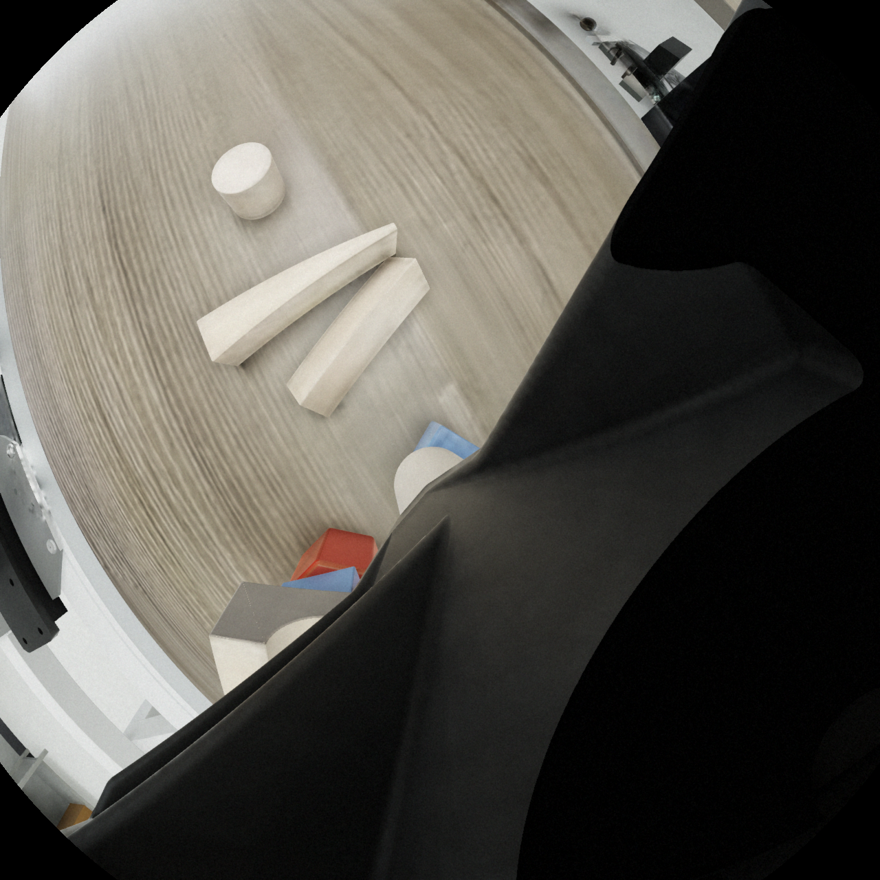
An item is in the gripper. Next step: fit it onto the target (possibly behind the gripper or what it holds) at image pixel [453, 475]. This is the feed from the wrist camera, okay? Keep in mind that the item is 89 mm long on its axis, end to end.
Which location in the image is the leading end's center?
[432, 484]
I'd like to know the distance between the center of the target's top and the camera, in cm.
14.7 cm
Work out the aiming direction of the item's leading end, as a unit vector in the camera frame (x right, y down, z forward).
[-0.17, -0.10, 0.98]
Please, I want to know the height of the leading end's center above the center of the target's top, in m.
0.0021
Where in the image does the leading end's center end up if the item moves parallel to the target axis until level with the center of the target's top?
[431, 483]
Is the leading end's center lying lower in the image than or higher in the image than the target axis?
Lower
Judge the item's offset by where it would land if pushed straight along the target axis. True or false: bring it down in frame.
False
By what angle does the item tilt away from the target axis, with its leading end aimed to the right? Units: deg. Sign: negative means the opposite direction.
-1
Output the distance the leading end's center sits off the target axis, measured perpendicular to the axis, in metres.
0.0093
